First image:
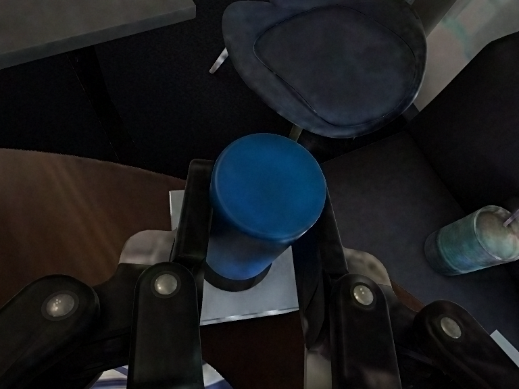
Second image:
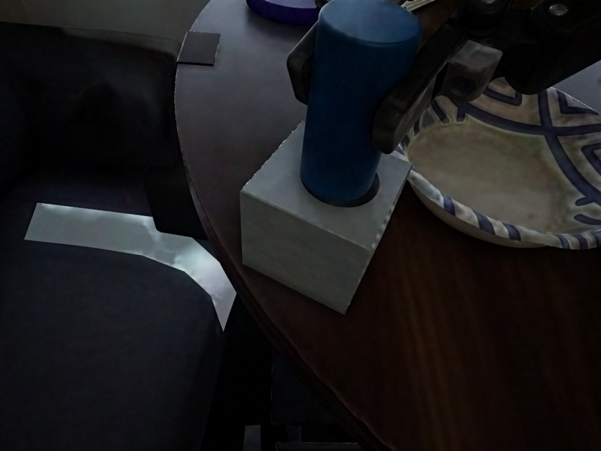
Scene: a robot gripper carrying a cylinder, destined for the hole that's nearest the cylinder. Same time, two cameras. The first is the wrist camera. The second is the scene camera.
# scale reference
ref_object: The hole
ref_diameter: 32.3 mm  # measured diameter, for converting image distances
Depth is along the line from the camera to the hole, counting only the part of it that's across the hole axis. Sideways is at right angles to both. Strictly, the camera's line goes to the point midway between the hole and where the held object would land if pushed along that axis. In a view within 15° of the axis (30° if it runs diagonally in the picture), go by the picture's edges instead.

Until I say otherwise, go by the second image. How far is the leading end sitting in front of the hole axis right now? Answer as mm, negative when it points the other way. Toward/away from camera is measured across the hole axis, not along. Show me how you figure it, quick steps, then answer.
The second image: leading end at (336, 174), hole at (340, 177)
The first image: leading end at (237, 243), hole at (234, 250)
Let g be the gap along the axis, d the offset away from the second image's camera, and s the offset to the right in the second image
s ≈ -1.9 mm
In the second image it looks 0.8 mm out along the axis: 0.73 g + 0.68 d + 0.01 s = 0.8
In the first image it looks 3.1 mm out along the axis: 0.25 g - 0.61 d - 0.75 s = 3.1
Solving: g = 2.7 mm, d = -1.7 mm
Answer: 1.7

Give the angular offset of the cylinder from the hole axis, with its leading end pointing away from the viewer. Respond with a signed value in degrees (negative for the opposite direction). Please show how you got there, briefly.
If it were straight, the cylinder would be seen about 47° from end-on
It's seen about 47° from end-on
Its rear end leans 47 - 47 = 0°
Answer: 0

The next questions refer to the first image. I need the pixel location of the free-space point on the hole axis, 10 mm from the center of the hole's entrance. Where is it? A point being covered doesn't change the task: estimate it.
(237, 244)

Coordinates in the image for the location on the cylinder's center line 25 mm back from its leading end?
(248, 224)

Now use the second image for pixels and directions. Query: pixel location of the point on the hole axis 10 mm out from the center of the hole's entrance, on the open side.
(344, 158)

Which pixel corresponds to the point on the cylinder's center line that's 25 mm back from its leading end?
(347, 122)

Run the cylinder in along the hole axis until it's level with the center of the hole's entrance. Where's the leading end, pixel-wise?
(335, 179)

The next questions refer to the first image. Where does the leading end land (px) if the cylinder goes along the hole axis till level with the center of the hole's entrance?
(236, 244)
